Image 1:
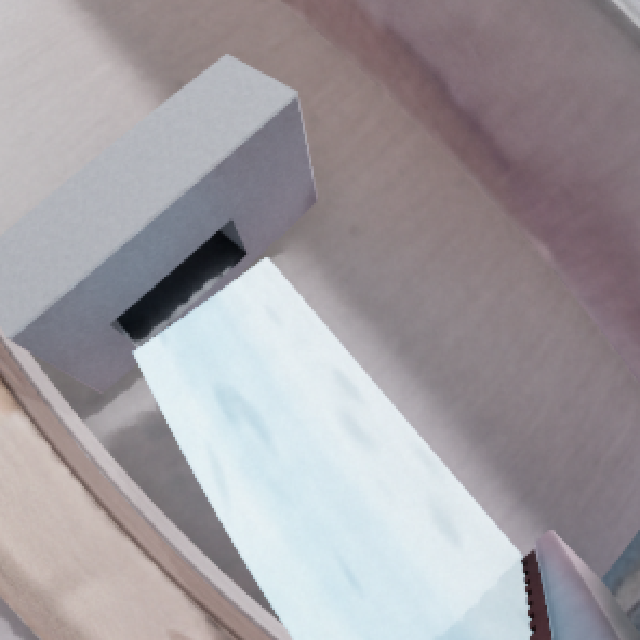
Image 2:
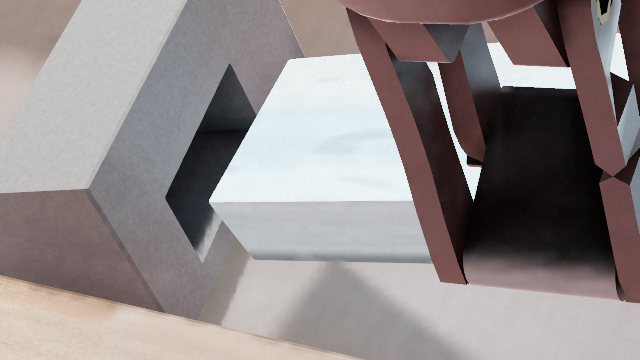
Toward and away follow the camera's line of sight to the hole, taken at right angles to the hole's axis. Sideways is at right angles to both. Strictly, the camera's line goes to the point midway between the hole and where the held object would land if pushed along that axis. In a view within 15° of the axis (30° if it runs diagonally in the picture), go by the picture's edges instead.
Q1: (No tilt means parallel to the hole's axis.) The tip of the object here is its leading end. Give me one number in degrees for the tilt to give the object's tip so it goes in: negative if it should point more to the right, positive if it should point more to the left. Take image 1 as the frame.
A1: +9°
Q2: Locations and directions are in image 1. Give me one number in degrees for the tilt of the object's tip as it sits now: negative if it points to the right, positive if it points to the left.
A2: -9°
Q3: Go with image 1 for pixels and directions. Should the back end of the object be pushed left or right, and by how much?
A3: Right, 9°
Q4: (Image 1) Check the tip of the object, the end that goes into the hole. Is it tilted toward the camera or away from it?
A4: Away from it
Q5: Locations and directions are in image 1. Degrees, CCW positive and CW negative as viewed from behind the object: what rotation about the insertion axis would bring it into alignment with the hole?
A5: -3°
